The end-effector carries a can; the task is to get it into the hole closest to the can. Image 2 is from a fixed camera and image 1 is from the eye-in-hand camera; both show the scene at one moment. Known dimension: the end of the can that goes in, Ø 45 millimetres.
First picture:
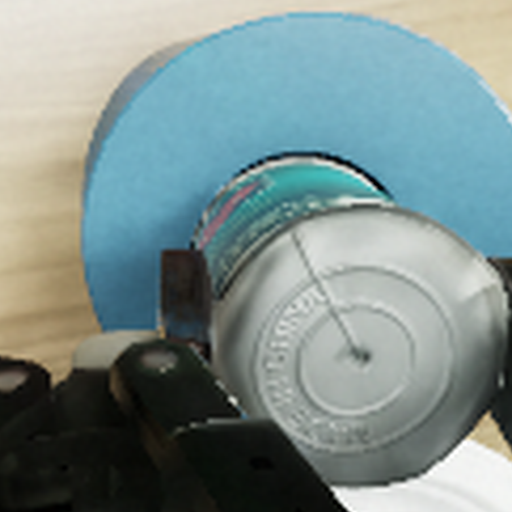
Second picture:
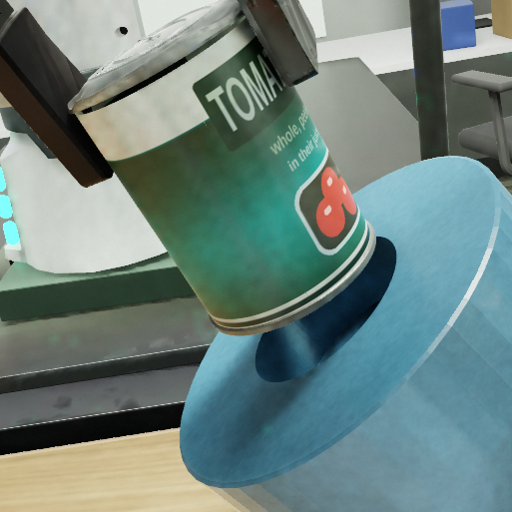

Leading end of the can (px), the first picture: [295, 264]
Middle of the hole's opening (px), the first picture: [300, 255]
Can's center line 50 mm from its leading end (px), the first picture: [340, 332]
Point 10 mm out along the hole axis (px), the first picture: [295, 267]
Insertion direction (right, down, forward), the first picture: [0.27, -0.32, 0.91]
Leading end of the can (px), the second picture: [292, 275]
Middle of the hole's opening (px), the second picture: [322, 306]
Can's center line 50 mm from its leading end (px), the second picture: [184, 95]
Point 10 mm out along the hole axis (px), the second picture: [295, 280]
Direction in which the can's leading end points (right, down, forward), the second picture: [0.47, 0.78, 0.42]
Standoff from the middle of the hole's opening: 11 mm
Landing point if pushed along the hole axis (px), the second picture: [322, 304]
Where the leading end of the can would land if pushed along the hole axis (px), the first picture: [301, 252]
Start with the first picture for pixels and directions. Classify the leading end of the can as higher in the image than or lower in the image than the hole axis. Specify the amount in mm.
Higher, 1 mm
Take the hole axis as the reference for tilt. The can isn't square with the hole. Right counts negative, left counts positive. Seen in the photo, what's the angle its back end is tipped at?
-15°
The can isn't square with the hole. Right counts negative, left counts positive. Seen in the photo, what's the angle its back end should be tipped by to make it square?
15°
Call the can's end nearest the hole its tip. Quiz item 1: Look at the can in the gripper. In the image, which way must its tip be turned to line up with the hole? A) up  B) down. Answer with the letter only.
A
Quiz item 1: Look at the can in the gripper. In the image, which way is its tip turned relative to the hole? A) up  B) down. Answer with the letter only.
B
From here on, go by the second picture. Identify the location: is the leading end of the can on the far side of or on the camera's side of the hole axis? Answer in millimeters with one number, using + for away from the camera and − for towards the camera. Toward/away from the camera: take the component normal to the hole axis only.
1
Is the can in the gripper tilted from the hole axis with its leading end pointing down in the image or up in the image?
Down
